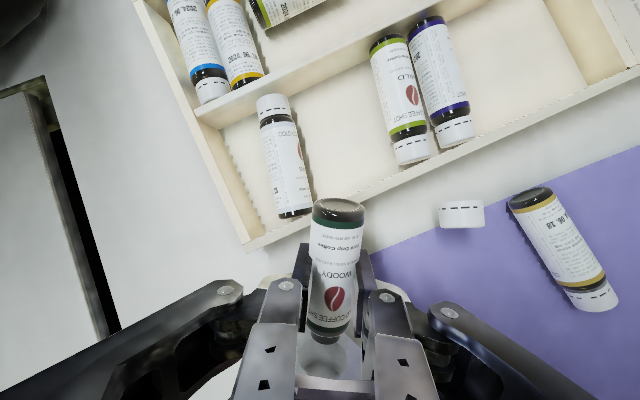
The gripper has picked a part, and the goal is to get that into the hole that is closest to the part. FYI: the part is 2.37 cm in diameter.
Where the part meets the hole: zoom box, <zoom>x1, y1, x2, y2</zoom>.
<zoom>170, 130, 440, 400</zoom>
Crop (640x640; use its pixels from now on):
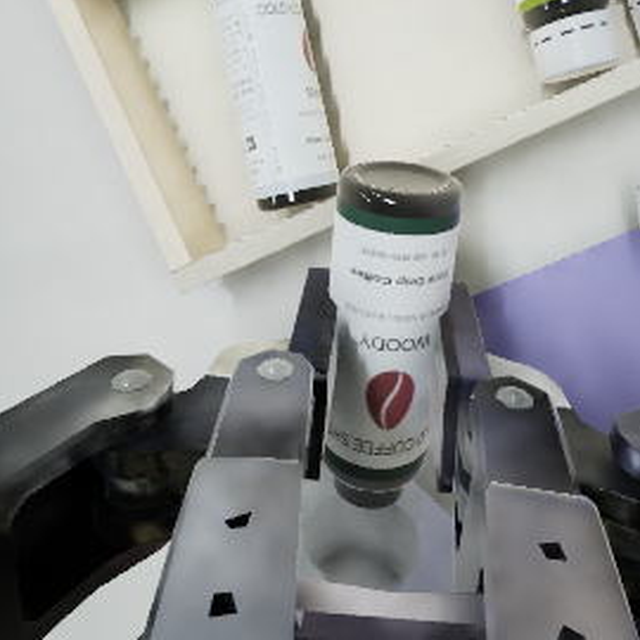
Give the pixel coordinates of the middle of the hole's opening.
(361, 536)
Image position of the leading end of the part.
(368, 478)
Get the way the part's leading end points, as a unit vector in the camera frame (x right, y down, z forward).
[-0.08, 0.95, 0.29]
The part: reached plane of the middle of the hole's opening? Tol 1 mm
No
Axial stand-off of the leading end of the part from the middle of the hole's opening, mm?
9.1 mm
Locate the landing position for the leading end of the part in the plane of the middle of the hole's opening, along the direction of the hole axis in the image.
(364, 512)
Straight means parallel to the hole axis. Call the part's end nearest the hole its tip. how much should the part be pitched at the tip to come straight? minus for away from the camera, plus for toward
+2°
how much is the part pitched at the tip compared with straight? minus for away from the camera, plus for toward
-2°
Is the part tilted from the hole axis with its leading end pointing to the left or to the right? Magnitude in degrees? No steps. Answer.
0 degrees
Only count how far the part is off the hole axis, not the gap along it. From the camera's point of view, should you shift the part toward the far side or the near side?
The near side
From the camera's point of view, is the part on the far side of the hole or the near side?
The far side
